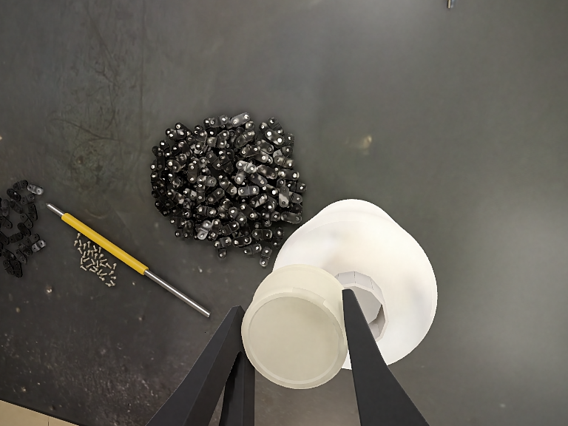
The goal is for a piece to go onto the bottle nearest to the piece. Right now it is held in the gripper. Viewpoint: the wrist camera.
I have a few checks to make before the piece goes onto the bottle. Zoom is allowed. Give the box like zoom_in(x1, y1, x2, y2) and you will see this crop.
zoom_in(230, 180, 460, 410)
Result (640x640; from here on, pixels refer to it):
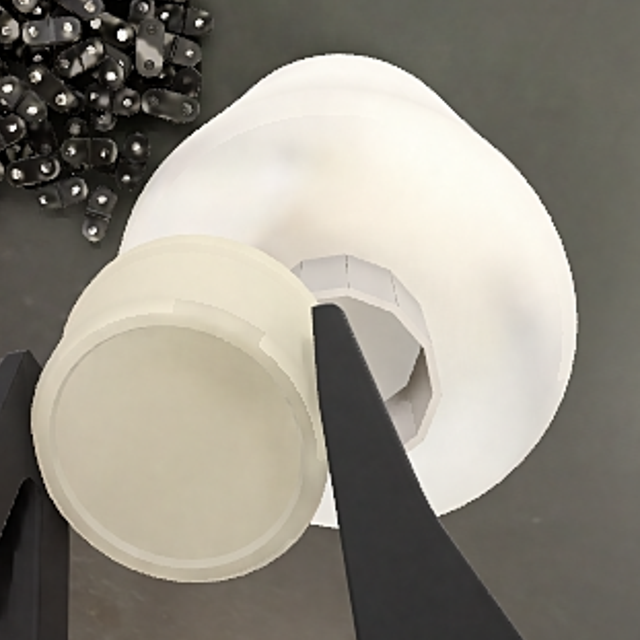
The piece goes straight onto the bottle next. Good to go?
No. Shift the piece 22 mm right and 7 mm away from the camera. Then slide it straight on.
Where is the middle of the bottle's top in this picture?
(341, 381)
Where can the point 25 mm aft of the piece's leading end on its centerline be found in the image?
(174, 447)
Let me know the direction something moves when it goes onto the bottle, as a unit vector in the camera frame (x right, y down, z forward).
[0.20, -0.08, 0.98]
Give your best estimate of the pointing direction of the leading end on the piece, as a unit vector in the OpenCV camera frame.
[0.19, -0.12, 0.98]
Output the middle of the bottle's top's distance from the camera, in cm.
16.0 cm
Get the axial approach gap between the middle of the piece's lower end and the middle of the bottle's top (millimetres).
21 mm
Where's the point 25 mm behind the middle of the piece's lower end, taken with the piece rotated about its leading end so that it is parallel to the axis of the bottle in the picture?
(171, 441)
